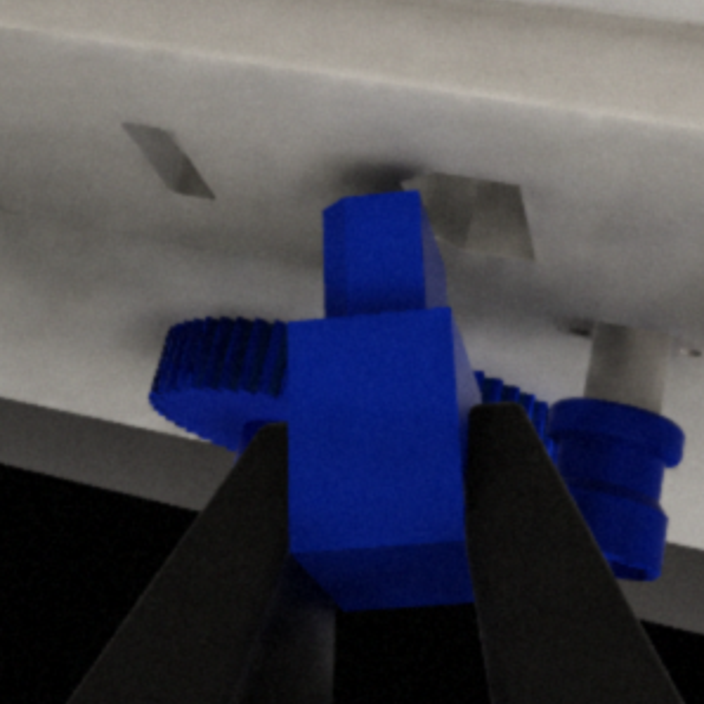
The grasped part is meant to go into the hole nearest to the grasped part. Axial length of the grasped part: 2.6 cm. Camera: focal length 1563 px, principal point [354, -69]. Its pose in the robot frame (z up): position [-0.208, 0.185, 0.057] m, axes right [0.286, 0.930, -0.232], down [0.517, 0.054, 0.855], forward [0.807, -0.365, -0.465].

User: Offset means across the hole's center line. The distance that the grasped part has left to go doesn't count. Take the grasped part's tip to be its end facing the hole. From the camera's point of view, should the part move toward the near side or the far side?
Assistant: Toward the far side.

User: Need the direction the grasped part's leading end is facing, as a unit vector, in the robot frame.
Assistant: [0.01, -0.28, -0.96]

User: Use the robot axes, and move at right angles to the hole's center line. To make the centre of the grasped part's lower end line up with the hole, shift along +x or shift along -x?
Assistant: +x

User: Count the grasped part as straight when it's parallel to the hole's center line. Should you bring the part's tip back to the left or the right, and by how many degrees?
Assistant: The right, 15°

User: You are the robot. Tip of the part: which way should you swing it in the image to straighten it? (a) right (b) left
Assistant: a

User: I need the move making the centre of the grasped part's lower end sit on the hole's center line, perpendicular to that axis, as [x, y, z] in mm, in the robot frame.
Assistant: [6.2, 4.7, 0.0]

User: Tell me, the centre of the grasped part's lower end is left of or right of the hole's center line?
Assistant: Left

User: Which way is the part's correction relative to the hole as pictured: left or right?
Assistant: Right

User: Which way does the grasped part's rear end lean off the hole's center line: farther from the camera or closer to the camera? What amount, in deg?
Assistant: 6° closer

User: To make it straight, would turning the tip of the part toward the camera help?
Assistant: Yes

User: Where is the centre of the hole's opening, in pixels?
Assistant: [468, 217]

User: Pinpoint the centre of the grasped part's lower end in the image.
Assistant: [384, 235]

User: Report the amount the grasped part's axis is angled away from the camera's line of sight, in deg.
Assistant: 67

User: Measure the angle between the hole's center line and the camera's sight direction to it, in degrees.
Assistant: 71

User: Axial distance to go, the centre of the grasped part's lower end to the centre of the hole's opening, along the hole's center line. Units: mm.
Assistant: 4.6 mm

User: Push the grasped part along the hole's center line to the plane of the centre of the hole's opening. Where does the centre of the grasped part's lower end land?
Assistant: [397, 183]
